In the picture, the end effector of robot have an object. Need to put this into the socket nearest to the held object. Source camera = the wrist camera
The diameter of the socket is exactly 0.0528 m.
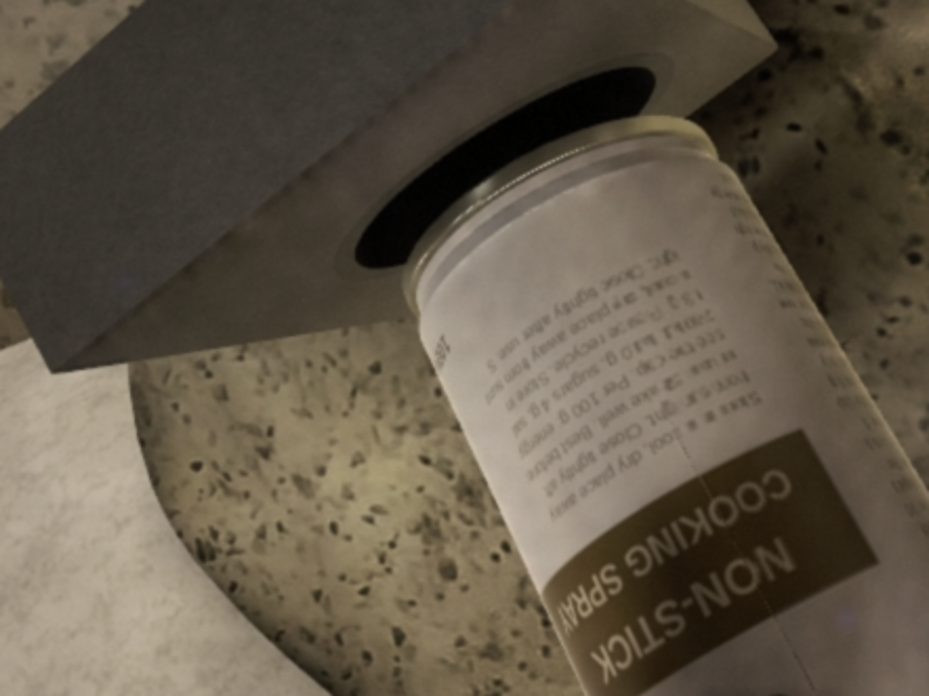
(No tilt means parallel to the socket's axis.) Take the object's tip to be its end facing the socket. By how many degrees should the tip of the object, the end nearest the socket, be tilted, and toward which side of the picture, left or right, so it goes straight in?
4° to the left
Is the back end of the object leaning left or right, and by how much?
Left, 4°
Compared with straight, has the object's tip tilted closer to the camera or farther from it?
Farther from the camera.
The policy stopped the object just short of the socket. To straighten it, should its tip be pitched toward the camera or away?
Its tip should be pitched toward the camera.
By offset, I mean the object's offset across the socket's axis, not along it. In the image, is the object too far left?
No
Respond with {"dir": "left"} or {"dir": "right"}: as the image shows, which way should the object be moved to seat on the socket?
{"dir": "left"}
